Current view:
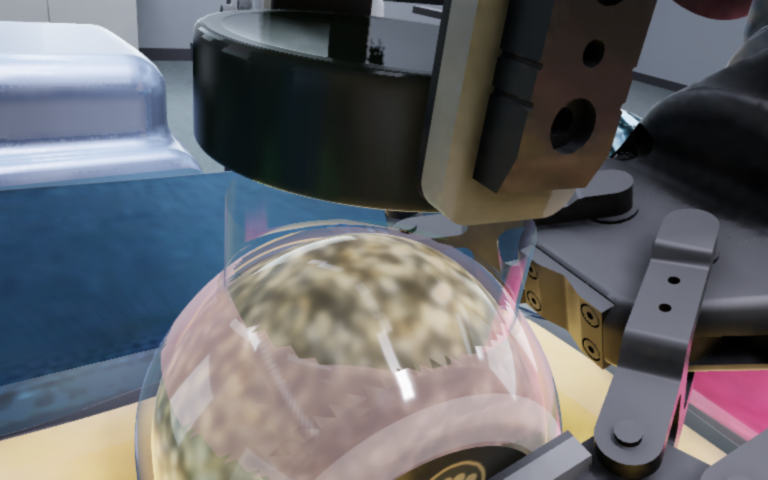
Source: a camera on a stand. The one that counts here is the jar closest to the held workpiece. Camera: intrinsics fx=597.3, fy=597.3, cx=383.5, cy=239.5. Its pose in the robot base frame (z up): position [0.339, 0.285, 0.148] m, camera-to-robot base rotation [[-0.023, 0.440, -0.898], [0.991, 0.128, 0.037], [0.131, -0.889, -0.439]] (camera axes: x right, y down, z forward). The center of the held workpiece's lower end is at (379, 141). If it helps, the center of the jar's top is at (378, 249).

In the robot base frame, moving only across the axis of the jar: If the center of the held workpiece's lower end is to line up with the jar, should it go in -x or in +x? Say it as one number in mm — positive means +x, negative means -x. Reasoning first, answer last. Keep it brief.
Move right ≈ 2.7 mm, along [0.02, 1.00, 0.00]
Move away from the camera ≈ 1.9 mm, along [-1.00, 0.02, 0.00]
x: 2.7 × 0.02 + 1.9 × -1.0 = -1.8 mm
Answer: -1.8
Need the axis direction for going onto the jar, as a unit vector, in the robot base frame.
[0.00, 0.00, -1.00]
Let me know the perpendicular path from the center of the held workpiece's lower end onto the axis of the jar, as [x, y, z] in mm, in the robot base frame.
[-1.9, 2.7, 0.0]
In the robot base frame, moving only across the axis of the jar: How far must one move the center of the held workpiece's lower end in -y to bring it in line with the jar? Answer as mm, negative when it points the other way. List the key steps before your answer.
Move right ≈ 2.7 mm, along [0.02, 1.00, 0.00]
Move away from the camera ≈ 1.9 mm, along [-1.00, 0.02, 0.00]
y: 2.7 × 1.0 + 1.9 × 0.02 = 2.7 mm
Answer: -2.7
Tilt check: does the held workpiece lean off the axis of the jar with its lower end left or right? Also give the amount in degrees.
1° right
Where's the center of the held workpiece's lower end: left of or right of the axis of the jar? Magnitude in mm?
2.7 mm left
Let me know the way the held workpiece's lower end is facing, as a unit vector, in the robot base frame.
[0.00, 0.02, -1.00]
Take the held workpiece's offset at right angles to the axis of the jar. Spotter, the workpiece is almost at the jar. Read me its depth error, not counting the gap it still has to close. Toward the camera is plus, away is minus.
+1.9 mm
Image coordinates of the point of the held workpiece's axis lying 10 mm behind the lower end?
(385, 86)
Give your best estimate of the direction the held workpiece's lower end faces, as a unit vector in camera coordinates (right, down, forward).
[-0.12, 0.89, 0.44]
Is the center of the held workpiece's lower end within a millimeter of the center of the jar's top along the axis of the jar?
no
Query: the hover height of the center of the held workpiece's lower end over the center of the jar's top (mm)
23.1
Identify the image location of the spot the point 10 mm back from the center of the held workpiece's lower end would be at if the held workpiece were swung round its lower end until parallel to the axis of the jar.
(386, 86)
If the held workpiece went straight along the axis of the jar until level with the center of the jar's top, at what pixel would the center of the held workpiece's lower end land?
(364, 252)
